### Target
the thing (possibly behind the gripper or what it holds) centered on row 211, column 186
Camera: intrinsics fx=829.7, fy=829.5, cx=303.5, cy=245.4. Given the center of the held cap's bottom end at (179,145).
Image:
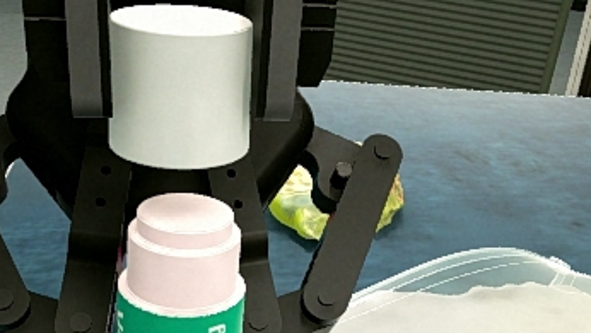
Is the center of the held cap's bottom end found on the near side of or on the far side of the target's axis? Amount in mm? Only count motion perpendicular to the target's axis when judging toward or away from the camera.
Far side, 1.2 mm
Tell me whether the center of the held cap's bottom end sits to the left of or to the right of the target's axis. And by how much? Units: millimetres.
Left, 1.7 mm
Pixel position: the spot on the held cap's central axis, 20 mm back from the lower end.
(181,39)
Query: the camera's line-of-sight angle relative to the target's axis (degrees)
66 deg
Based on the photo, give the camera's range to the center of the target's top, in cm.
16.5 cm
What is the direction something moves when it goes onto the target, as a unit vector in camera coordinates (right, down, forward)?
[-0.10, 0.89, 0.44]
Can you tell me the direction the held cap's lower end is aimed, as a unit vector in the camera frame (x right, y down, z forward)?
[-0.08, 0.90, 0.44]
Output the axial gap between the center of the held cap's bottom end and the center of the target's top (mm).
13.2 mm
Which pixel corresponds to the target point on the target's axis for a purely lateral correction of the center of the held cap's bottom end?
(188,147)
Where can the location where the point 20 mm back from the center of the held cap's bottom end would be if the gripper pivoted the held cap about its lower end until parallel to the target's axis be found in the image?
(183,40)
